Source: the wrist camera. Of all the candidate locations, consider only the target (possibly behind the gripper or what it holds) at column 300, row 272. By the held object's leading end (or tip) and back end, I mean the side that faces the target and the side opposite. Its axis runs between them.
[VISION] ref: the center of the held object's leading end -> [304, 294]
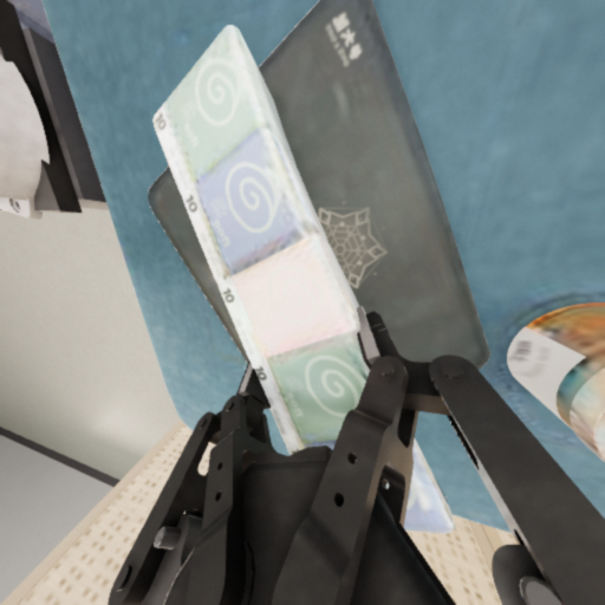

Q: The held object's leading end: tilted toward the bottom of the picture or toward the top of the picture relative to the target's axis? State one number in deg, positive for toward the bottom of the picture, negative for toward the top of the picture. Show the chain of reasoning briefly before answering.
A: Leading end at [304, 294]
30 mm back along its center line: [289, 298]
If it were straight, that would be at [293, 306]
The difference has a component of 7.5 px toward the top of the picture
At about 1.48 px/mm, that's 7.5 / 1.48 = 5.1 mm
Its back end leans asin(5.1 / 30) = 10° that way, so its leading end points toward the bottom of the picture
Final answer: 10

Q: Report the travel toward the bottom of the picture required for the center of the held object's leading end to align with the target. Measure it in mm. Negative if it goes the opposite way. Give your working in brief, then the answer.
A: Leading end at [304, 294], target at [300, 272]
Gap along the axis ≈ 28.3 mm
Pushed straight on, it lands at [312, 285]
Its miss has a component of 12.6 px toward the bottom of the picture
Scale that way ≈ 1.06 px/mm
Offset = 12.6 / 1.06 = 11.9 mm
Final answer: -11.9

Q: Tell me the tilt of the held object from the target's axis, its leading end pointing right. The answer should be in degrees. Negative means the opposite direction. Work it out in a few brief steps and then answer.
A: Leading end at [304, 294]
30 mm back along its center line: [289, 298]
If it were straight, that would be at [293, 306]
The difference has a component of 4.1 px left
At about 1.5 px/mm, that's 4.1 / 1.5 = 2.7 mm
Its back end leans asin(2.7 / 30) = 5° that way, so its leading end points right
Final answer: 5

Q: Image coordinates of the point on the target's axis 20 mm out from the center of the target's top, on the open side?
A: [294, 276]

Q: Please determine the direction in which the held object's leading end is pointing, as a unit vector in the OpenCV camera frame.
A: [0.34, -0.14, 0.93]

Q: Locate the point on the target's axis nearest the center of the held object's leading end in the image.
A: [290, 278]
